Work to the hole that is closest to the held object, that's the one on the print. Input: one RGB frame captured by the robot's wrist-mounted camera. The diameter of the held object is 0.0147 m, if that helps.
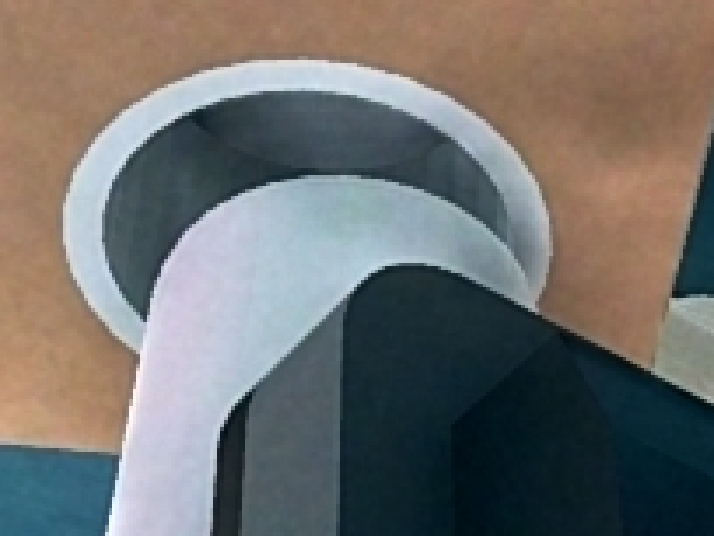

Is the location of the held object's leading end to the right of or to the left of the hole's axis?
Right

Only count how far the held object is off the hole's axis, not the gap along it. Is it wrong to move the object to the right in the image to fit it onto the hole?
Yes

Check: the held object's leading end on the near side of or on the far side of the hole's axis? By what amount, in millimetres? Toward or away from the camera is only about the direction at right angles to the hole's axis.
Far side, 2.2 mm

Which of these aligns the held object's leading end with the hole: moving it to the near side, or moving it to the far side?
Near side

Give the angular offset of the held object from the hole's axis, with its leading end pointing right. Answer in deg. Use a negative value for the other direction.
1
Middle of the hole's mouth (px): [308, 245]
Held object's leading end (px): [348, 302]
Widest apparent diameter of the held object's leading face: 384 px
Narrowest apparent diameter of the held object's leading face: 270 px
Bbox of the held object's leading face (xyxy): [156, 158, 540, 431]
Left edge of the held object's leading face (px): [156, 284]
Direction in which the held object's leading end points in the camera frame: [0.03, -0.65, 0.76]

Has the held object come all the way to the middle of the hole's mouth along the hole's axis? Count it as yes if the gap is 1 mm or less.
Yes
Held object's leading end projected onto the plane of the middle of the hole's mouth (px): [349, 289]
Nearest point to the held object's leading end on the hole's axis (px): [307, 258]
